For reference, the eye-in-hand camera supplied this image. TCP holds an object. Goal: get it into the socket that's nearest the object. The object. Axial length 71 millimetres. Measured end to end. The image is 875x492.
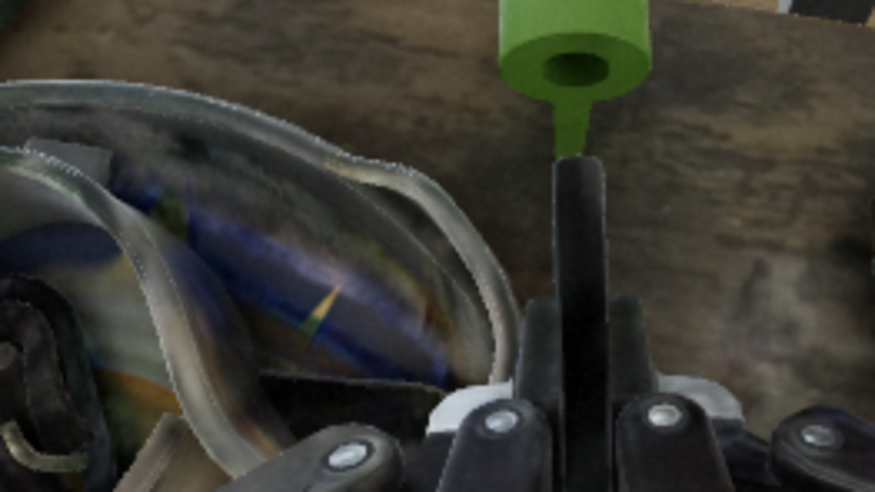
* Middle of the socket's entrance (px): (575, 70)
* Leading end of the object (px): (577, 159)
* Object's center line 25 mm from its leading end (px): (581, 287)
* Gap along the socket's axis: 19 mm
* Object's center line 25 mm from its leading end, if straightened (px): (581, 284)
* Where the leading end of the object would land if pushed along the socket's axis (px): (575, 76)

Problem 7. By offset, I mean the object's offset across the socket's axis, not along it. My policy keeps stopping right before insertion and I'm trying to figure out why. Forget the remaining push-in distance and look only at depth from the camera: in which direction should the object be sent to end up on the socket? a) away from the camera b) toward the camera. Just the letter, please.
b

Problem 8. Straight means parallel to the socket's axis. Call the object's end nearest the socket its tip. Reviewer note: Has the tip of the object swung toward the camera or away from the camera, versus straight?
The tip has swung 10° toward the camera.

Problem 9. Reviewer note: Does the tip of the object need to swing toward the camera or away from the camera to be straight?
The tip needs to swing 10° away from the camera.
